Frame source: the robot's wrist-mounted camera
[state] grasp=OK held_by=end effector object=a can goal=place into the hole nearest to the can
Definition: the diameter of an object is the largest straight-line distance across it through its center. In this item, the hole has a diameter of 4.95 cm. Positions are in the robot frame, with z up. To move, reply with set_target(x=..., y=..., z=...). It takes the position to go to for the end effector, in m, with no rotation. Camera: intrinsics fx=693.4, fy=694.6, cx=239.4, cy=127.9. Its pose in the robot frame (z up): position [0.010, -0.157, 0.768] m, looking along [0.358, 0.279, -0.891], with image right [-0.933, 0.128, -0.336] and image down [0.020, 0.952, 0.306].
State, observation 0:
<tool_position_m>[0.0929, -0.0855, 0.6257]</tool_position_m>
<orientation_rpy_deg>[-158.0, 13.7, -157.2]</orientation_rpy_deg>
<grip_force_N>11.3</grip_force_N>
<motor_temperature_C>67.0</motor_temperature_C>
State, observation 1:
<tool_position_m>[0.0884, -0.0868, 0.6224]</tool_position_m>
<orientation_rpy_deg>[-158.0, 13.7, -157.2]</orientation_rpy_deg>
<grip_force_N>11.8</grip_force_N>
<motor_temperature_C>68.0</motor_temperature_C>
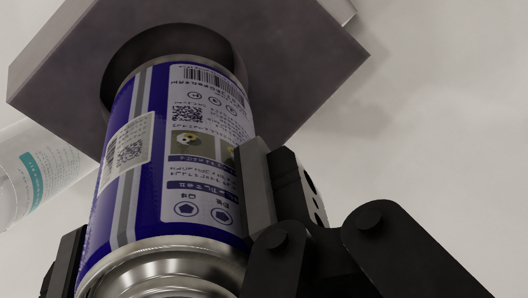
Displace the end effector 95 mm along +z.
set_target(x=0.0884, y=-0.0868, z=0.7174)
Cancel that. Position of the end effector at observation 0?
[0.0929, -0.0855, 0.6257]
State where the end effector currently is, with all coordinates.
[0.0884, -0.0868, 0.6224]
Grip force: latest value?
11.8 N
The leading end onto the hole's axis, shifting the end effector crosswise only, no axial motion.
set_target(x=0.0880, y=-0.0909, z=0.6233)
